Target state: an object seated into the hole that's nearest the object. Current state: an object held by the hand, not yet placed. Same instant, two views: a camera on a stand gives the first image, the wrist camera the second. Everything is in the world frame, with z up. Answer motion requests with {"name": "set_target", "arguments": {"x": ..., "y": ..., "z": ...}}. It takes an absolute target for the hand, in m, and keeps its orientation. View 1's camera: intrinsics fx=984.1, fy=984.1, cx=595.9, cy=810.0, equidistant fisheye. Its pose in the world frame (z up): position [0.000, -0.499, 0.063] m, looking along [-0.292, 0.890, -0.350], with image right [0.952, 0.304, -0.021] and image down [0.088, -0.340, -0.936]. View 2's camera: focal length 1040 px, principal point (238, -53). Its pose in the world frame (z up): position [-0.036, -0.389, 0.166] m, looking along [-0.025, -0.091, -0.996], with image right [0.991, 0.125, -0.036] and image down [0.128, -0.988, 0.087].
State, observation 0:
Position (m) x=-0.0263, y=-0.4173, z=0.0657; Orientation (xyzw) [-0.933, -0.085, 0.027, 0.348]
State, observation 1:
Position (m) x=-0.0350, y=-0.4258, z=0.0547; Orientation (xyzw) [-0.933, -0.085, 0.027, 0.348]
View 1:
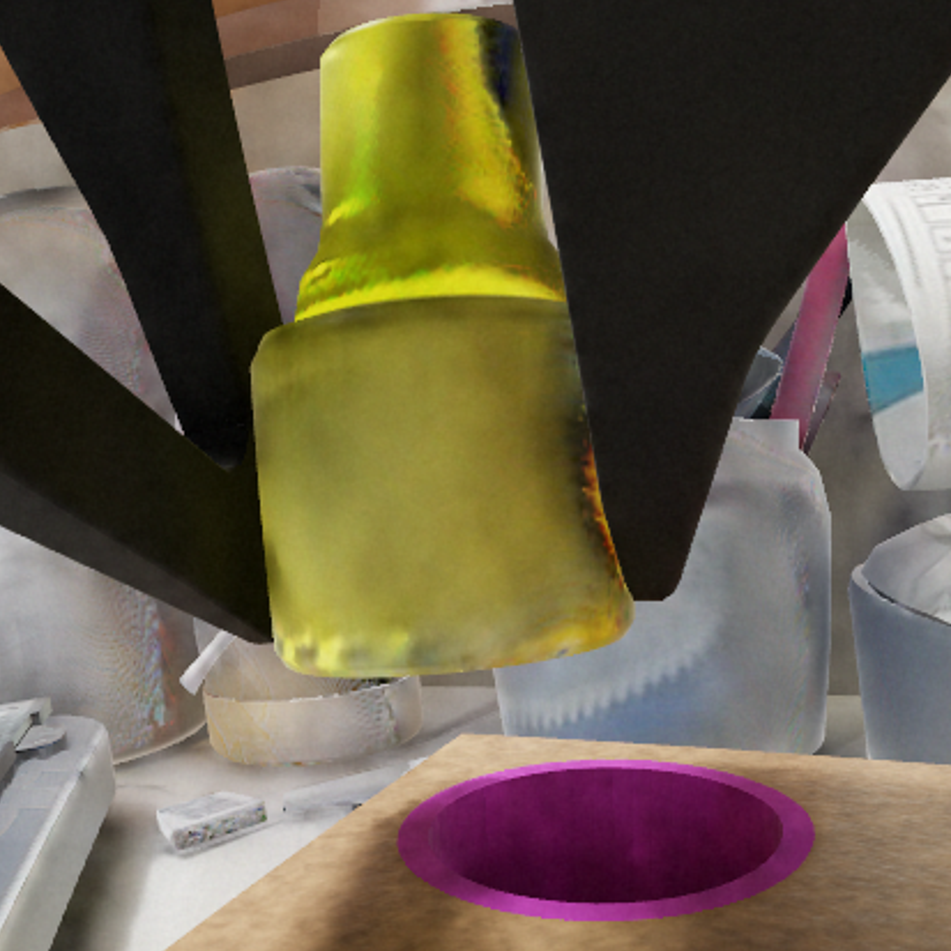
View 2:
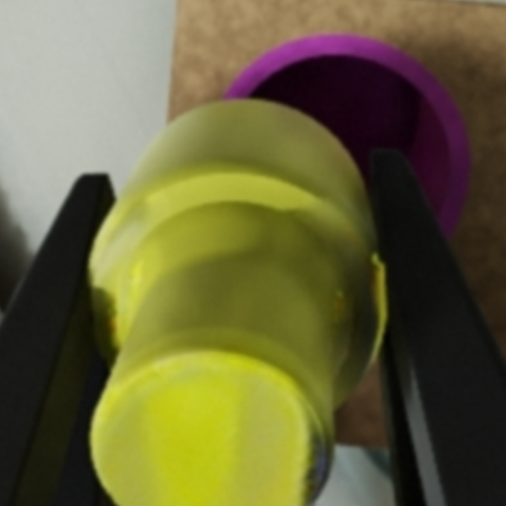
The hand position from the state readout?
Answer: x=-0.0350, y=-0.4258, z=0.0547
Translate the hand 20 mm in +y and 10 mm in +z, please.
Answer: {"name": "set_target", "arguments": {"x": -0.0350, "y": -0.4058, "z": 0.0647}}
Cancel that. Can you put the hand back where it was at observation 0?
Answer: {"name": "set_target", "arguments": {"x": -0.0263, "y": -0.4173, "z": 0.0657}}
